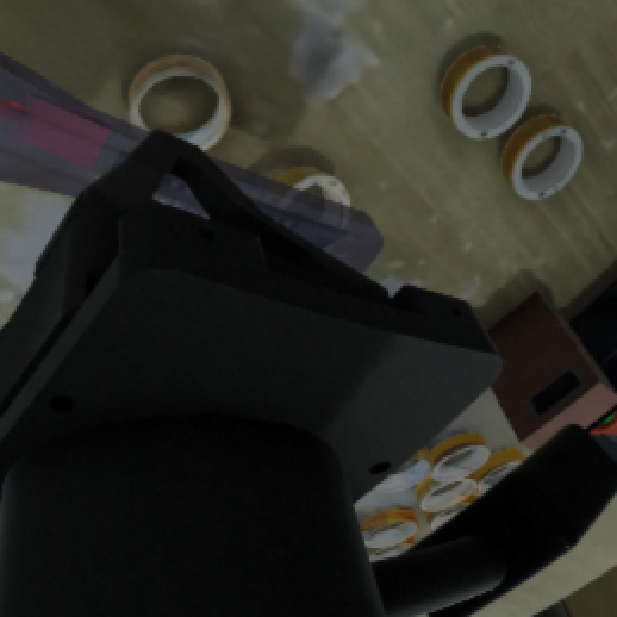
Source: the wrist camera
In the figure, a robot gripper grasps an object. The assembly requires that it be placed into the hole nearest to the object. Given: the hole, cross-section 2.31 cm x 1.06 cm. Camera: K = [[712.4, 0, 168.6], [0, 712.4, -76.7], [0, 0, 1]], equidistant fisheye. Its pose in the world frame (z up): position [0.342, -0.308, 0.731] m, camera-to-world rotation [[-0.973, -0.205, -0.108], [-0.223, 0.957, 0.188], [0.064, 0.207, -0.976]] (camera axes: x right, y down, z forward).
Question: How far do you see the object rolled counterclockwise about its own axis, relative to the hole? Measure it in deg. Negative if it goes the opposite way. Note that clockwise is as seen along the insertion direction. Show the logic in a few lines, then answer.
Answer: Across its leading end, its midline runs from [356, 267] to [381, 234]
Matched to the hole, that would run from [356, 267] to [382, 234]
So it's rolled about 1° counterclockwise
So: 1
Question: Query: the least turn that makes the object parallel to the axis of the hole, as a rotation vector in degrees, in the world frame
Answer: [2, 2, -17]
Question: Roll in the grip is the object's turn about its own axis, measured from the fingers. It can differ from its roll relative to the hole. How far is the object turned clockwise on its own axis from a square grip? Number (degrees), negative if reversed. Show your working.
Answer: Across its leading end, its midline runs from [356, 267] to [381, 234]
Square in the fingers, that would run from [356, 267] to [382, 235]
So it's rolled about 2° counterclockwise
So: -2
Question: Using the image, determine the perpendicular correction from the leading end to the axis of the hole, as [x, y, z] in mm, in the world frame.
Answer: [0.1, 0.1, -0.2]
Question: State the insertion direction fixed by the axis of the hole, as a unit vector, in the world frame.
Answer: [-0.85, 0.53, 0.00]
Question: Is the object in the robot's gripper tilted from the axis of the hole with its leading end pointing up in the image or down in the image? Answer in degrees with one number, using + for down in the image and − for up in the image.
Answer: -17
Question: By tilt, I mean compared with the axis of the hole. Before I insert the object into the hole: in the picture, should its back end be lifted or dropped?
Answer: Lifted
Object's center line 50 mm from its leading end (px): [236, 209]
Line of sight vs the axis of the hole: 31 deg
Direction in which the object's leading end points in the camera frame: [0.88, 0.43, 0.20]
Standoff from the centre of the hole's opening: 148.4 mm
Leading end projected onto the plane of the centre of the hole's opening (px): [555, 392]
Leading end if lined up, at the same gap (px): [368, 251]
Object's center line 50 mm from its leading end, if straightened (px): [266, 168]
